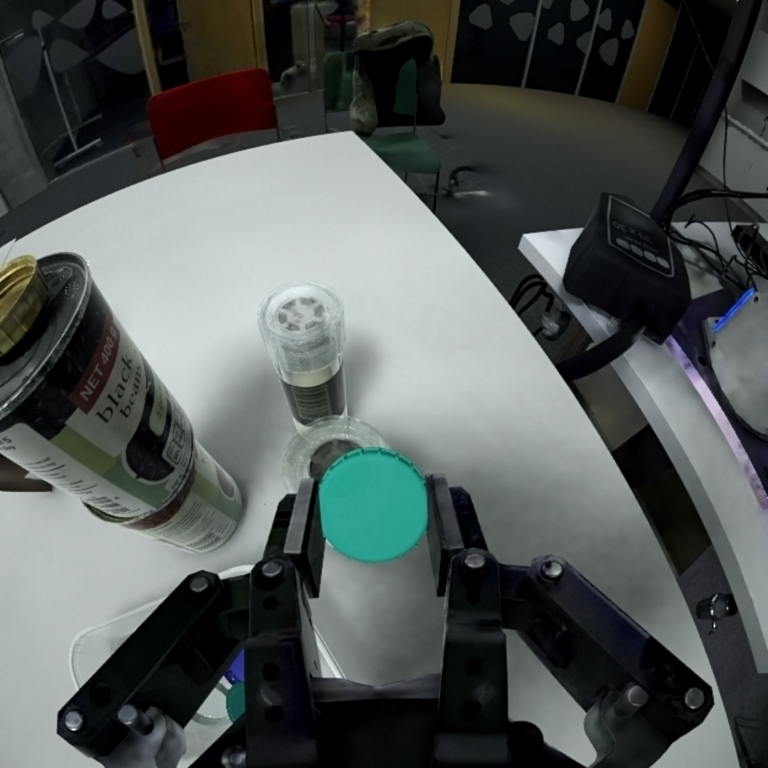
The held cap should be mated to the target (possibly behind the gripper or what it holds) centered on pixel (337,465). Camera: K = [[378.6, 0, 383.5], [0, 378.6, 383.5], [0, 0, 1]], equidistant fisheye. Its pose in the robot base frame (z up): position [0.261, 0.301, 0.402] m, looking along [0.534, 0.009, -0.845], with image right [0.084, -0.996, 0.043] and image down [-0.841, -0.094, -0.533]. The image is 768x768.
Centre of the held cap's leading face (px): (373, 503)
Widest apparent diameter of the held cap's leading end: 112 px
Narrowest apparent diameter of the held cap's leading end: 107 px
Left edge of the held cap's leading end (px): (317, 506)
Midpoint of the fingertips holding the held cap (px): (373, 499)
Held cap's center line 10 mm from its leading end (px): (372, 510)
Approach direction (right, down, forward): [-0.04, 0.53, 0.85]
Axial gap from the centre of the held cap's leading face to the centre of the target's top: 12.7 mm
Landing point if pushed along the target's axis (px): (372, 510)
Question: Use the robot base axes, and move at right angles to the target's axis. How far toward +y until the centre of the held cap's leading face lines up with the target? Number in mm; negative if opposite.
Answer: +16.4
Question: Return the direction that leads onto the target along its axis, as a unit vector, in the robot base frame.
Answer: [0.00, 0.00, -1.00]
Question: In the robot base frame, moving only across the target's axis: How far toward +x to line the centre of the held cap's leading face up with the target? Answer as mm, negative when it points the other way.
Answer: +17.3
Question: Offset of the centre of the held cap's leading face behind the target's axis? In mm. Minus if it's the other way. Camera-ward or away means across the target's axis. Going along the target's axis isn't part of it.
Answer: -20.4
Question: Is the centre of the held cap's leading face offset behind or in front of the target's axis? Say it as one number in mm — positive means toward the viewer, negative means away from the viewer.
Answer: +20.4
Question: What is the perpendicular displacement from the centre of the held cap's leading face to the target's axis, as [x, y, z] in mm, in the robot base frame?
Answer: [17.3, 16.4, 0.0]
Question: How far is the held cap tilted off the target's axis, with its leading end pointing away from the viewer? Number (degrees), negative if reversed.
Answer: +28
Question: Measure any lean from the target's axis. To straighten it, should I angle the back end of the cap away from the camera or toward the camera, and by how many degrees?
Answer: Away from the camera, 28 degrees
